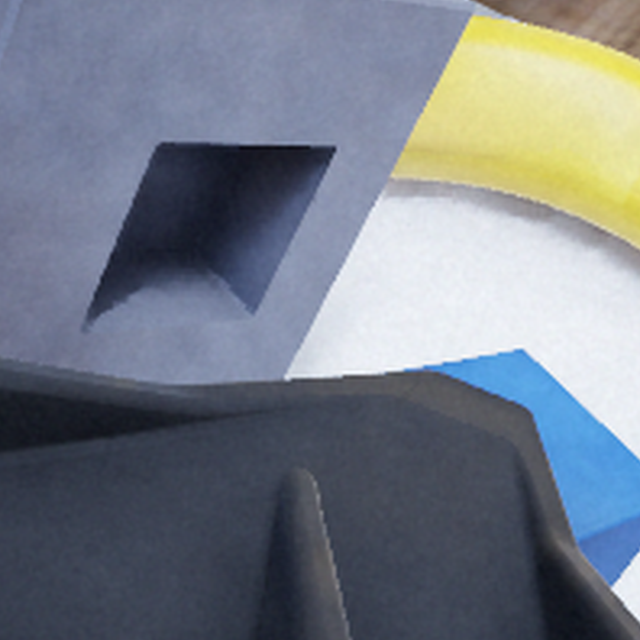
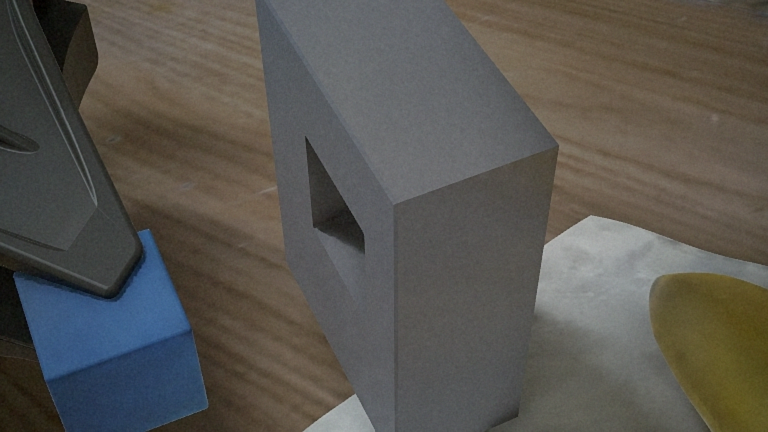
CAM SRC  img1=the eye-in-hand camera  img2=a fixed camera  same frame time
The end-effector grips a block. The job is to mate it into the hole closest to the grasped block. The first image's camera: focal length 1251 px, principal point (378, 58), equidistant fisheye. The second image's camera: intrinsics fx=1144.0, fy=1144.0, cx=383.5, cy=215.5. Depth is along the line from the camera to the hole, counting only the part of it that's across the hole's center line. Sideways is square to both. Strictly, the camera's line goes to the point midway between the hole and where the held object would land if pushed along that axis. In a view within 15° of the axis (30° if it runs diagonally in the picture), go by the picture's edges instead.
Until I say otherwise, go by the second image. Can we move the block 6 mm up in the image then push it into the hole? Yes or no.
Yes. It's already straight, so go ahead.
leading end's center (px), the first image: (399, 445)
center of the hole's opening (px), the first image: (209, 239)
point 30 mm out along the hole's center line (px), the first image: (356, 407)
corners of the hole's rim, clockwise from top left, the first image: (157, 142), (338, 146), (253, 318), (77, 334)
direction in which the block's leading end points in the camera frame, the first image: [-0.60, -0.51, 0.62]
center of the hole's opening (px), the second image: (336, 230)
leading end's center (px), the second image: (180, 318)
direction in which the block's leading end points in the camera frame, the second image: [0.91, -0.31, 0.27]
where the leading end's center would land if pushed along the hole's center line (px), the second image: (347, 257)
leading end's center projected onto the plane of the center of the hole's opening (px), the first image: (232, 256)
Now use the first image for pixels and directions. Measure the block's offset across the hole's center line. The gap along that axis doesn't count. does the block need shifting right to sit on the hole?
no
